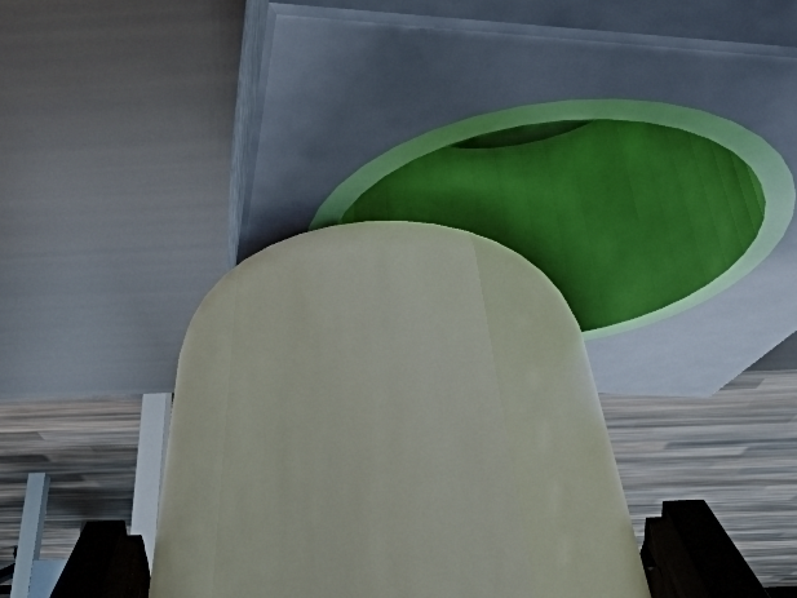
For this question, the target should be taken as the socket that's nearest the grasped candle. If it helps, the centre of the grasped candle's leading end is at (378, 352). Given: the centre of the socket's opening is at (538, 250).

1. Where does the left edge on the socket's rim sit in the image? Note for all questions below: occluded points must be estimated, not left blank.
(331, 271)
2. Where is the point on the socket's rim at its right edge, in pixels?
(760, 229)
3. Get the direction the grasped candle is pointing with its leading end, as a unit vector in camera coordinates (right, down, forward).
[0.01, -0.70, 0.72]
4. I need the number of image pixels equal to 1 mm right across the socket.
8.3
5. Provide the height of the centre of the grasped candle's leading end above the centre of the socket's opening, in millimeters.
7.9
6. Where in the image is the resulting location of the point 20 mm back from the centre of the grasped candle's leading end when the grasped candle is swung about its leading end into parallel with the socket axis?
(386, 507)
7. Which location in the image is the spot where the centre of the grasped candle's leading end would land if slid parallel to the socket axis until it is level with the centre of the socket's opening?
(375, 298)
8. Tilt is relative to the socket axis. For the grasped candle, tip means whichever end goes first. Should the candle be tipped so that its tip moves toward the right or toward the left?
Its tip should move toward the right.
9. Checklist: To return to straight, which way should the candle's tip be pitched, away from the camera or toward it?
The tip should be pitched 13° toward the camera.
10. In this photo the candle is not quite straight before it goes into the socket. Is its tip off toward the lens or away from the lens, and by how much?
Away from the lens, 13°
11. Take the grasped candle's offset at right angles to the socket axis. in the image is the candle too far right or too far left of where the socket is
too far left
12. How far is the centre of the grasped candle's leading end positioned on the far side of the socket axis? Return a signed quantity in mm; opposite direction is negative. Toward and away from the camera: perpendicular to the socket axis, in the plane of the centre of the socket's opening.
8.5
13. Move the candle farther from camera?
No
